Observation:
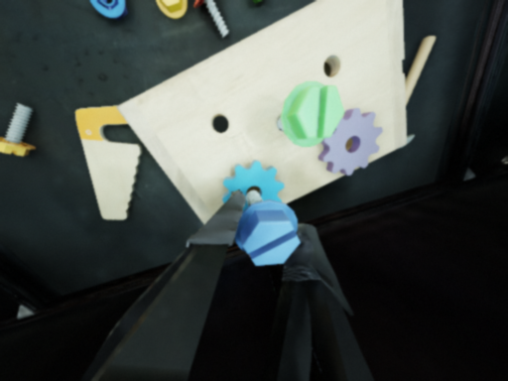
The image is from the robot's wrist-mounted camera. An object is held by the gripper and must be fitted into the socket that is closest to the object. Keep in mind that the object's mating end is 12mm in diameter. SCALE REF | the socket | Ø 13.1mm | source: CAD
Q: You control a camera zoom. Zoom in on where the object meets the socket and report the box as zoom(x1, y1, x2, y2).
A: zoom(190, 140, 290, 240)
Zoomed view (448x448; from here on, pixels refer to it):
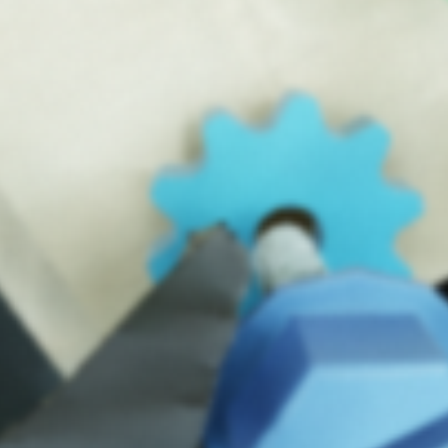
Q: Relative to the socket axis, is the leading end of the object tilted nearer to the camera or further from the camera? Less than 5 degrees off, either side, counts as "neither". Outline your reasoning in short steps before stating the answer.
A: Leading end at (284,252)
50 mm back along its center line: (351,415)
If it were straight, that would be at (348,424)
The difference has a component of 6.4 px nearer to the camera
At about 7.01 px/mm, that's 6.4 / 7.01 = 0.9 mm
Its back end leans asin(0.9 / 50) = 1° that way, so its leading end points further from the camera
=> neither
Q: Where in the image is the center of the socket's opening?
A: (289,239)
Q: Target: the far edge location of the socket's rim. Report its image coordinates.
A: (300,268)
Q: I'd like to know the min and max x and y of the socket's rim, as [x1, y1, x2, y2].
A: [254, 206, 323, 271]
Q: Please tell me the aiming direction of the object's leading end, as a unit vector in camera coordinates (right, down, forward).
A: [-0.16, -0.34, 0.93]
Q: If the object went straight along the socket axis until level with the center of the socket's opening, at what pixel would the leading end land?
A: (280,242)
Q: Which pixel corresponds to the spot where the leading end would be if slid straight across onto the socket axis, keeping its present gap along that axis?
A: (293,248)
